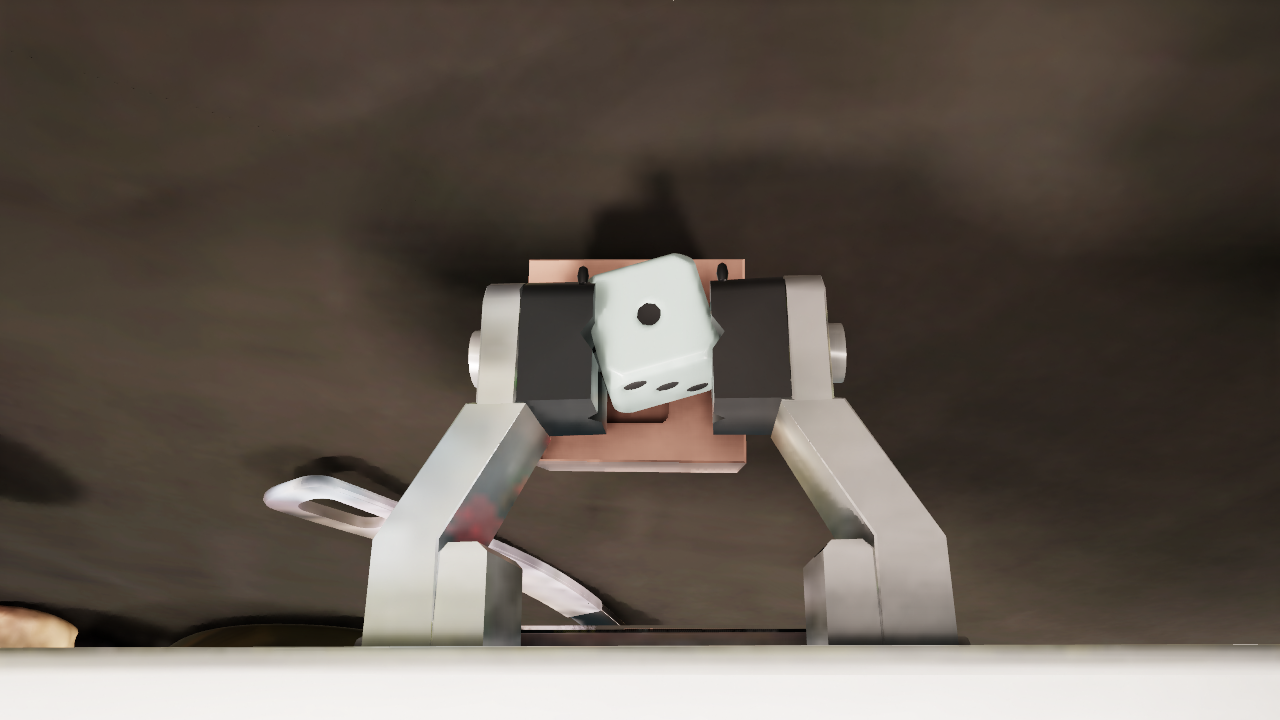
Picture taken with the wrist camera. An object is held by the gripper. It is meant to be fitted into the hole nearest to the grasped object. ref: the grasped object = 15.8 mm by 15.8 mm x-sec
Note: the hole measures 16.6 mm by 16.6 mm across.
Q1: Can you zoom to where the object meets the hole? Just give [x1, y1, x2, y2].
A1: [510, 140, 860, 490]
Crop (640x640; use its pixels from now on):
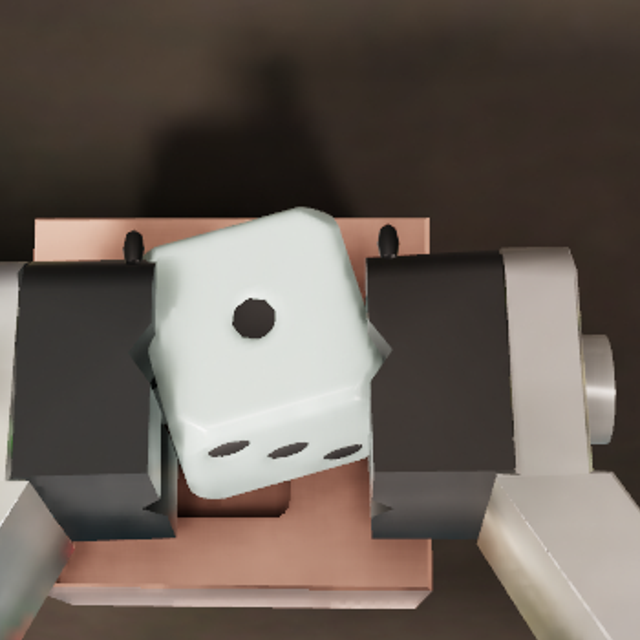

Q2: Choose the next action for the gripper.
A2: Tilt the object's back end 9 degrees toward the bottom of the picture, pivoting on its leading end. Roll it 17 degrees clockwise, as seen from its back end. Move the object 0.0065 m to the left and 0.0009 m toward the bottom of the picture. Then guide it straight in.

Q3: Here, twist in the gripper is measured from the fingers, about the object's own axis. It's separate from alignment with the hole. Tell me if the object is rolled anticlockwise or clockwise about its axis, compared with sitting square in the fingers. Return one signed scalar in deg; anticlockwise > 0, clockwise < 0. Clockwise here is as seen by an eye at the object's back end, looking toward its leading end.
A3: 15

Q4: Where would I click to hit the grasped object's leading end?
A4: [266, 392]

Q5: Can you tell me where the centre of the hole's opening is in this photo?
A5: [192, 420]

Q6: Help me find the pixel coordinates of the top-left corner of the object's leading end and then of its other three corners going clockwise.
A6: [147, 331], [332, 279], [389, 456], [196, 510]

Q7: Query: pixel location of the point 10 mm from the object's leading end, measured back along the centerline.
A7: [258, 347]

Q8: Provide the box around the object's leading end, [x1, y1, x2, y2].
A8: [147, 279, 389, 510]

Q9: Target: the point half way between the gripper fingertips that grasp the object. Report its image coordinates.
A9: [265, 280]

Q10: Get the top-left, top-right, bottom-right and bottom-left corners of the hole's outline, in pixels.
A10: [98, 324], [291, 324], [289, 518], [92, 516]

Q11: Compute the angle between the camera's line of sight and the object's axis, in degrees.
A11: 20 degrees

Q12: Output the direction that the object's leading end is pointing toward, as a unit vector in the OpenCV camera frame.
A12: [0.07, 0.33, 0.94]

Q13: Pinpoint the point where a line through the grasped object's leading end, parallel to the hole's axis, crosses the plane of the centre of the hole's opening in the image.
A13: [269, 409]
